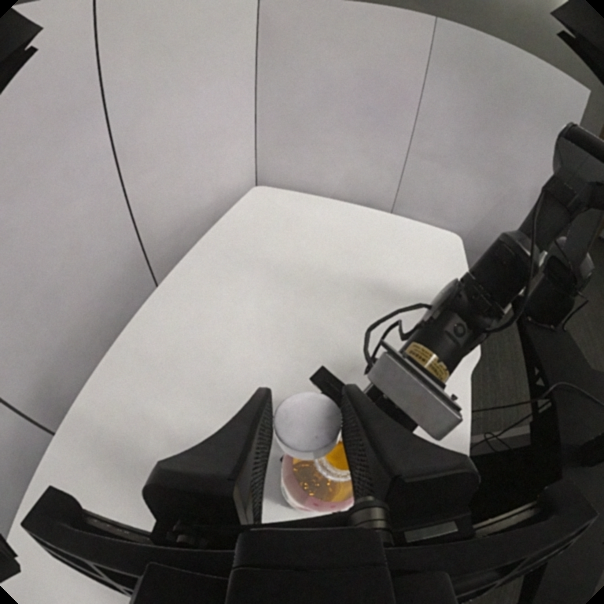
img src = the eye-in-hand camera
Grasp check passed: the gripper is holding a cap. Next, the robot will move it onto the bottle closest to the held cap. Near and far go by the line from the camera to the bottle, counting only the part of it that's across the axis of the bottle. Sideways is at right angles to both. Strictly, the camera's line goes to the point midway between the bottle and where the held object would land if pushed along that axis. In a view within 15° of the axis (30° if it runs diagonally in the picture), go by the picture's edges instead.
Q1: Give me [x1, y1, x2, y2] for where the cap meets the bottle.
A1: [200, 380, 380, 560]
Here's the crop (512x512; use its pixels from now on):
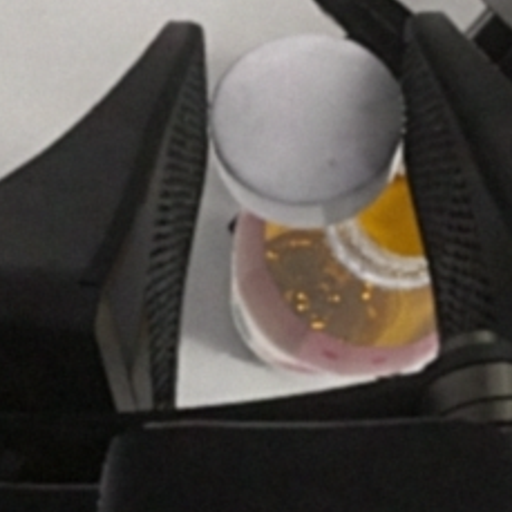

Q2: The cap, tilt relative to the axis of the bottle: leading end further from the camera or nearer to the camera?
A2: nearer

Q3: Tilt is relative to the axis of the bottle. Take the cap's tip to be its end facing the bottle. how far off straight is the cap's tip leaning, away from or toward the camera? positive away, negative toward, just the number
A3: -3.4°

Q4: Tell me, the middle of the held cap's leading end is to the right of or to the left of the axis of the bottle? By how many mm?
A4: left, 20.9 mm

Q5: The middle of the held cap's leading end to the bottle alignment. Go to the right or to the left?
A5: right

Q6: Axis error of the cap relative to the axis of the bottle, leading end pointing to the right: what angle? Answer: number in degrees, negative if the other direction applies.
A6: +8.9

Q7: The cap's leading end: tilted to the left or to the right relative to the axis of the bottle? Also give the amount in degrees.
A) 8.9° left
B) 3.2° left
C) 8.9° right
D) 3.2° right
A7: C
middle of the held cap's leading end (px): (307, 144)
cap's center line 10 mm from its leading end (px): (306, 118)
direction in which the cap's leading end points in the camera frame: [0.04, 0.76, 0.65]
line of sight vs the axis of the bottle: 16.7°
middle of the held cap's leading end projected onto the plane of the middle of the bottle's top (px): (302, 161)
